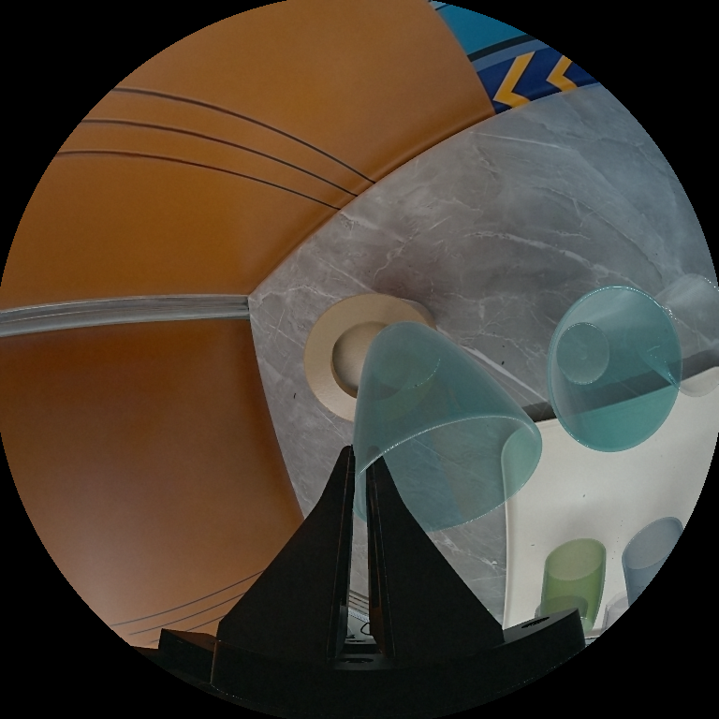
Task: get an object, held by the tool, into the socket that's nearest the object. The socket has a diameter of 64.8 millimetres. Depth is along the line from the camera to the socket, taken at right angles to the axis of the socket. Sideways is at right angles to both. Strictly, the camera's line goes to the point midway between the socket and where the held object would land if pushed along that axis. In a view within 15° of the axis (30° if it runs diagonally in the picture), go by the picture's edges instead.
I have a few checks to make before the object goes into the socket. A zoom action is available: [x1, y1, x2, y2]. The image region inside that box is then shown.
[220, 250, 510, 540]
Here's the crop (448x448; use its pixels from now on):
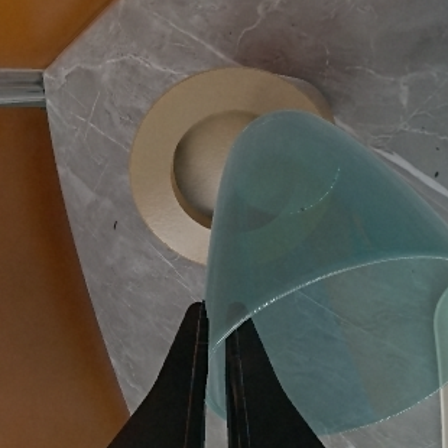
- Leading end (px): (285, 164)
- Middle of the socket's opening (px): (234, 174)
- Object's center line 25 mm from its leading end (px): (295, 190)
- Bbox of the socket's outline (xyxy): [170, 110, 297, 233]
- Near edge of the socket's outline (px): (203, 117)
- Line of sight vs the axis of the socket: 15.4°
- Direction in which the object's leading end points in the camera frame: [-0.02, -0.46, 0.89]
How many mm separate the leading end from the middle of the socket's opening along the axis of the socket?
Hard to tell from this far: about 0 to 13 mm. A closer look would settle it.
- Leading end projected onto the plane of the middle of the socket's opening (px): (281, 159)
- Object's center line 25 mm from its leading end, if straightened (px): (297, 178)
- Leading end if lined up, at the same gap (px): (236, 179)
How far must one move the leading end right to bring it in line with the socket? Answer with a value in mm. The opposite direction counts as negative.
-24
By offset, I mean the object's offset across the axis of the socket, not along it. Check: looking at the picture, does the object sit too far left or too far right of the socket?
Too far right
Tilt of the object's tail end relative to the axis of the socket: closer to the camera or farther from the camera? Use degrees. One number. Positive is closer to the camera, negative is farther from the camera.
-11.7
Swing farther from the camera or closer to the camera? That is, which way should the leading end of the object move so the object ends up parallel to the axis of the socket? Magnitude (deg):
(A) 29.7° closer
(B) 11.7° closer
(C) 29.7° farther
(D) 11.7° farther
D
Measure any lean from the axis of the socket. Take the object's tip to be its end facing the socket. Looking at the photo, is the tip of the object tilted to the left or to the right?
To the right.
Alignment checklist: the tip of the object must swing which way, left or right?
left
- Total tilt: 13.3°
